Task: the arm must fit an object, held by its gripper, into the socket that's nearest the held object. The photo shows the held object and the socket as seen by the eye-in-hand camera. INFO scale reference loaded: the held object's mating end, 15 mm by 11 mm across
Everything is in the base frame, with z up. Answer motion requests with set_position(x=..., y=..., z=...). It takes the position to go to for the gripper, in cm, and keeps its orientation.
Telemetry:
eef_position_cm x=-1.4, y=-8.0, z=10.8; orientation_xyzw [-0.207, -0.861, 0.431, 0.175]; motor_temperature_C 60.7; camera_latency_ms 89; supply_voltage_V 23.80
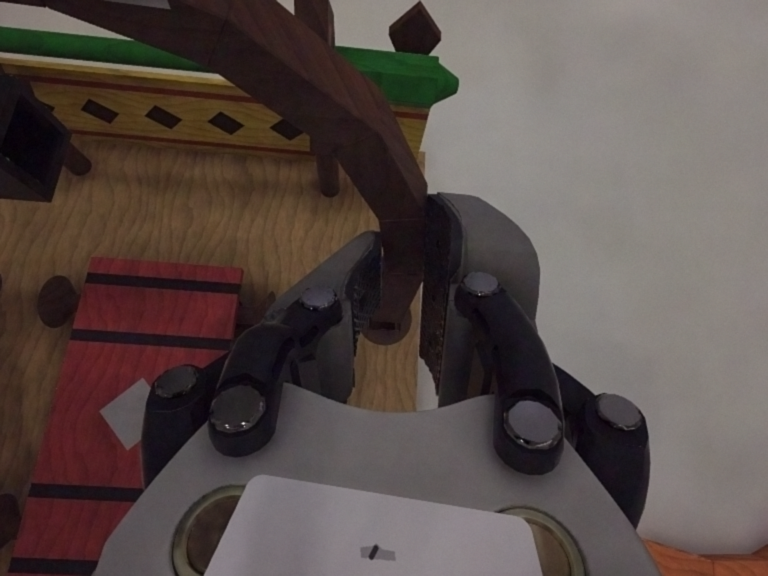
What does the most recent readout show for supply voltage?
23.80 V

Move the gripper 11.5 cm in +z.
set_position(x=-1.4, y=-8.0, z=22.3)
